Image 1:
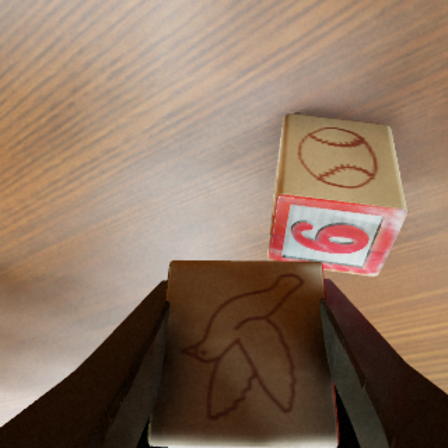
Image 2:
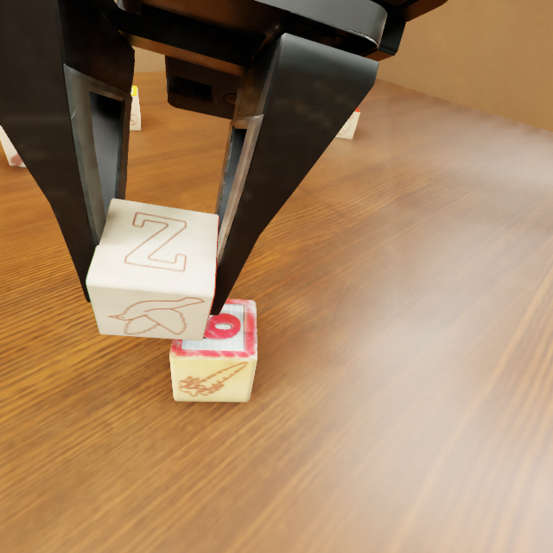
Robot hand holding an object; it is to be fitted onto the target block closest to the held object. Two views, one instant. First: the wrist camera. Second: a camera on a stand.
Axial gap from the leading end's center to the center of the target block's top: 13.2 mm
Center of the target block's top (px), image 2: (216, 325)
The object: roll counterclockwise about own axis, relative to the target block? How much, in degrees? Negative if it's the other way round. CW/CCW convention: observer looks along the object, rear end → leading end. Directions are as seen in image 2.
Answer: 2.2
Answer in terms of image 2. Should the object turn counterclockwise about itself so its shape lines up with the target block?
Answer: No
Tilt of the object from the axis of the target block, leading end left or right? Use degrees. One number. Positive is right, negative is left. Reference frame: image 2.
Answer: -5.2
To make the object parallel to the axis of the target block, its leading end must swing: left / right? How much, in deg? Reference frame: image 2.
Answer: 5.2 degrees right
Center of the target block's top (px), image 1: (331, 239)
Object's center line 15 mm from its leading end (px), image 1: (245, 355)
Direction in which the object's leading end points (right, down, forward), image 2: [-0.27, 0.57, 0.77]
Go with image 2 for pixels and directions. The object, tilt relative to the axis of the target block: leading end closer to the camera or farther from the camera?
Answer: Farther
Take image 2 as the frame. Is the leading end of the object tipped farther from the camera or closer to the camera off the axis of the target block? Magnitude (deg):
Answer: 12.8 degrees farther
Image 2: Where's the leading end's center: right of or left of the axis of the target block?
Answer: Left
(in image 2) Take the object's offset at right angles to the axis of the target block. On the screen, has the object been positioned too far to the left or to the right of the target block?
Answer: It has been positioned too far to the left.
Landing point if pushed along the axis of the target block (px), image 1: (253, 230)
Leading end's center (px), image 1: (246, 280)
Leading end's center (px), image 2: (159, 299)
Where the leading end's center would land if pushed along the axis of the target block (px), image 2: (162, 324)
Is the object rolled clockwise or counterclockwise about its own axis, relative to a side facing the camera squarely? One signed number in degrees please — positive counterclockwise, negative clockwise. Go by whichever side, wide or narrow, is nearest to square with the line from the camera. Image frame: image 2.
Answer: -6.3
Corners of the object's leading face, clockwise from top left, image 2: (119, 258), (208, 269), (202, 342), (99, 336)
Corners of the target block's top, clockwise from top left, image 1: (275, 193), (410, 210), (378, 278), (266, 263)
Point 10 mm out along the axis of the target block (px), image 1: (332, 277)
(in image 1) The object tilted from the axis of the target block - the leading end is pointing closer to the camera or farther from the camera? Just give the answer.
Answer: Closer
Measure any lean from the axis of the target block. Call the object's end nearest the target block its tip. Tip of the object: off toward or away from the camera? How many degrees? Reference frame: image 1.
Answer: Toward, 12.5°
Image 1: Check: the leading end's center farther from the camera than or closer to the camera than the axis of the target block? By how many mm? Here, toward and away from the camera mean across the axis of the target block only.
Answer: 1.0 mm closer
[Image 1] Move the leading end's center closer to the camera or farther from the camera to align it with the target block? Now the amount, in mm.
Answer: 1.0 mm farther
